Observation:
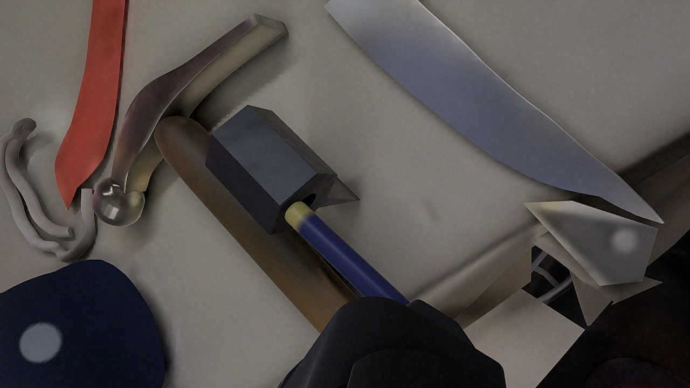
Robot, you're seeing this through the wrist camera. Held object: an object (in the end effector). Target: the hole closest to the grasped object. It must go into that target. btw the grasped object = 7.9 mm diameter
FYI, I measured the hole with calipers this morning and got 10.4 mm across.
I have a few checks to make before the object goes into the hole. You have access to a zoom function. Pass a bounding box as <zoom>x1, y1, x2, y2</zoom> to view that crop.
<zoom>230, 140, 370, 280</zoom>
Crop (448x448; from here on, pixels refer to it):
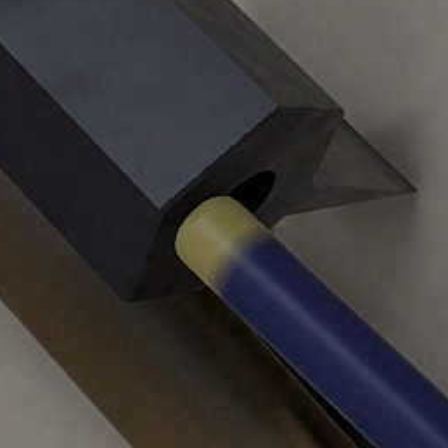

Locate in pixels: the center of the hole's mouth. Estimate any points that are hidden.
[238, 206]

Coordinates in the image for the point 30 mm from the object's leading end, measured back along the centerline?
[416, 425]

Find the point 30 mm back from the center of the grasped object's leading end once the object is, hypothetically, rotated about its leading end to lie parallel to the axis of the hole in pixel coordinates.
[410, 440]

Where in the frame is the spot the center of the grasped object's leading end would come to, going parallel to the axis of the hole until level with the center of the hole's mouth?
[189, 210]

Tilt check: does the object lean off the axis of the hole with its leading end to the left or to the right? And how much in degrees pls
left, 3°

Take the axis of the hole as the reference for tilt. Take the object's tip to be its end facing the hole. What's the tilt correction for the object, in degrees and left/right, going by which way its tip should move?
3° right

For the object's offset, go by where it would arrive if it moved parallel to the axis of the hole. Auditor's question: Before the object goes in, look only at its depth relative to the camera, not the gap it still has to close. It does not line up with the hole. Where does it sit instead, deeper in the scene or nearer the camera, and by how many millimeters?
Nearer the camera, 9.7 mm

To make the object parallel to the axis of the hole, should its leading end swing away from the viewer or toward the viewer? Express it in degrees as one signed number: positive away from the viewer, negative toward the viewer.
-5

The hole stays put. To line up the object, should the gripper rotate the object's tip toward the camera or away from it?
Rotate the tip 5° toward the camera.
